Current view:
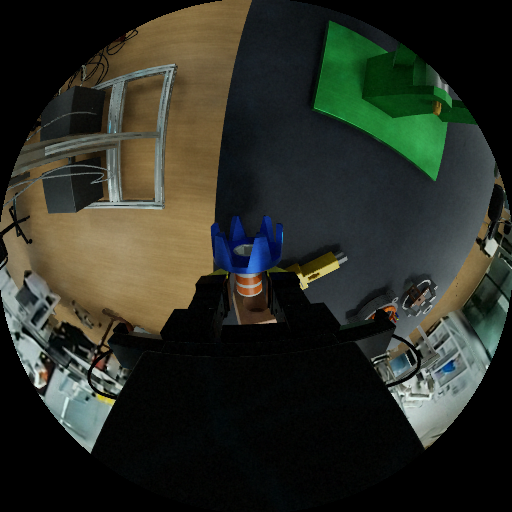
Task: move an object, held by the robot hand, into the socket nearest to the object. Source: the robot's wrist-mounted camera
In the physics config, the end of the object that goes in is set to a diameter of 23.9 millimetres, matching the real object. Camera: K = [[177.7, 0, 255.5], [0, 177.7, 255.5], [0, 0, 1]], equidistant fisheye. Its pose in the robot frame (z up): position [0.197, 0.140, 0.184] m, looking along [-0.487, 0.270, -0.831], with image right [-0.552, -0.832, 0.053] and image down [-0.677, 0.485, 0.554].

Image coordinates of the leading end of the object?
[249, 288]
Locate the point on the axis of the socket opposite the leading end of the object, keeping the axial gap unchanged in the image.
[256, 289]
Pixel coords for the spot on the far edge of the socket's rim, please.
[256, 291]
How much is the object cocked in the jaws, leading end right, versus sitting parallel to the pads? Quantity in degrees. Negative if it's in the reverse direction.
0
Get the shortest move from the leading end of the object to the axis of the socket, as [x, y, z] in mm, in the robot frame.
[-3.7, -5.7, 1.6]
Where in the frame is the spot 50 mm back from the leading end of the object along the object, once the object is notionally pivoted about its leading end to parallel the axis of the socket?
[247, 242]
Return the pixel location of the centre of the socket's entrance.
[256, 301]
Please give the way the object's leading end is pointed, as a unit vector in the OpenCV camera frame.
[0.02, 0.89, 0.46]
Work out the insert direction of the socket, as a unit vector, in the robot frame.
[-0.84, 0.54, 0.00]
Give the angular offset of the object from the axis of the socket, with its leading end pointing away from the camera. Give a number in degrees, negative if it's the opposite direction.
-6
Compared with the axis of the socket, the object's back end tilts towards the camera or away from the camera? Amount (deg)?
Away, 6°
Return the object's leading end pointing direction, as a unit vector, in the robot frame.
[-0.84, 0.53, 0.11]
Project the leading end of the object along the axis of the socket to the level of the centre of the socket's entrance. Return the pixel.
[250, 300]
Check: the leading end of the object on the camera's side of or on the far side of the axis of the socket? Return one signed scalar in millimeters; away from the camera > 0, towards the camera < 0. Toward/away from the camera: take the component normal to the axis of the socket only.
1.5
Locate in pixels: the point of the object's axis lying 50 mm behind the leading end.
[246, 239]
